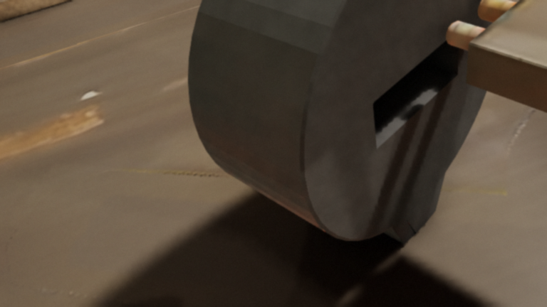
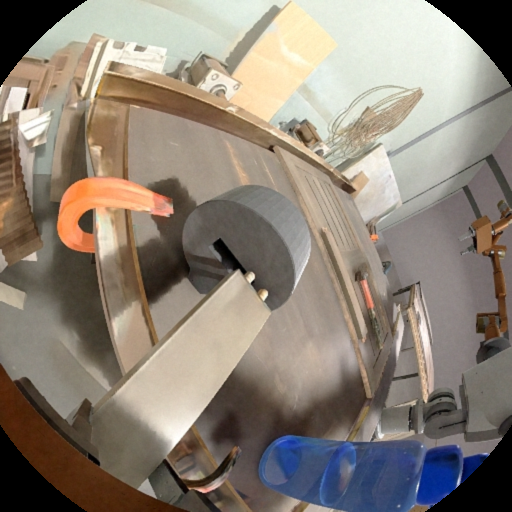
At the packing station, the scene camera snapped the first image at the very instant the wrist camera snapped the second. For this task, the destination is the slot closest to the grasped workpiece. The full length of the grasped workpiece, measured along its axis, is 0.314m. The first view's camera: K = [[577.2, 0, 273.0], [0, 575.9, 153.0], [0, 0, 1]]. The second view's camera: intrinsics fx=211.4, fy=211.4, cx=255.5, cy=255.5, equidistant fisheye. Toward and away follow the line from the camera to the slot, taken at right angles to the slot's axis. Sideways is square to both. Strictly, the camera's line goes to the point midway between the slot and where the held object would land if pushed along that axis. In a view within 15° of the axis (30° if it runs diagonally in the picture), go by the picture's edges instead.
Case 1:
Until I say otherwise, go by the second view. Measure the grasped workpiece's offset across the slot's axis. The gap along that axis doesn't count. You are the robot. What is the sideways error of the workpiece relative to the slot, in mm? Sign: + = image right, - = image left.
+29.0 mm
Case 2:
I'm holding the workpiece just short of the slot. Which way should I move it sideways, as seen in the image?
Left.
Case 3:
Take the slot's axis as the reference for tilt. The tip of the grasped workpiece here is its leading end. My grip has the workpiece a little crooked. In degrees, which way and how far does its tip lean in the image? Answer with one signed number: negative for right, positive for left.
-1.8°
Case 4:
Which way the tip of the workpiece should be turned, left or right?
It should be turned to the left.
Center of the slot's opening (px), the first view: (419, 87)
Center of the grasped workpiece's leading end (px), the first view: (467, 19)
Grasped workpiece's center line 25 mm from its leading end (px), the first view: (535, 38)
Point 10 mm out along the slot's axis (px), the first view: (444, 96)
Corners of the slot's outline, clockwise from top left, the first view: (372, 103), (459, 29), (457, 74), (376, 149)
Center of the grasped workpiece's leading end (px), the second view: (257, 283)
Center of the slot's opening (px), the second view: (231, 264)
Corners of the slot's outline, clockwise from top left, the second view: (208, 246), (220, 237), (255, 282), (241, 288)
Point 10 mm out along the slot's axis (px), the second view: (225, 270)
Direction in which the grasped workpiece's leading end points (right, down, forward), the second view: [0.47, -0.48, 0.74]
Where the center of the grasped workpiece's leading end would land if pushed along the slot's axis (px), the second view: (259, 281)
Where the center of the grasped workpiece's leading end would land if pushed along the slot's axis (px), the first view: (461, 17)
